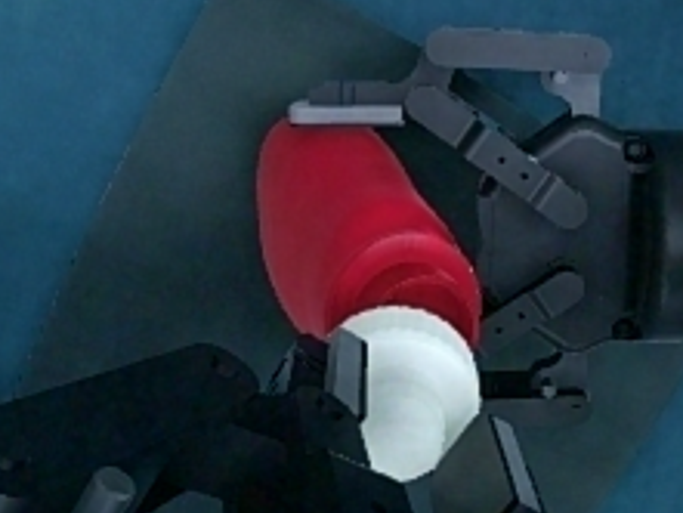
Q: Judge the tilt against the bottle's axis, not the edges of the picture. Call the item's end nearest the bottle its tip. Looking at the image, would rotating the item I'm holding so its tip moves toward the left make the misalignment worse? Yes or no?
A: No

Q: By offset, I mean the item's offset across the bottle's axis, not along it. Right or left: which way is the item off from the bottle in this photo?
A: It's off to the left.

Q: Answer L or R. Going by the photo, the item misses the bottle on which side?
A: L

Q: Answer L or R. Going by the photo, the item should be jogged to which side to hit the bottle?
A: R

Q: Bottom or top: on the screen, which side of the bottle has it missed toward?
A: bottom

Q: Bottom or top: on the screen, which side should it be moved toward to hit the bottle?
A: top

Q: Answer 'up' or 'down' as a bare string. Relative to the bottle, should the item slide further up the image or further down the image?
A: up
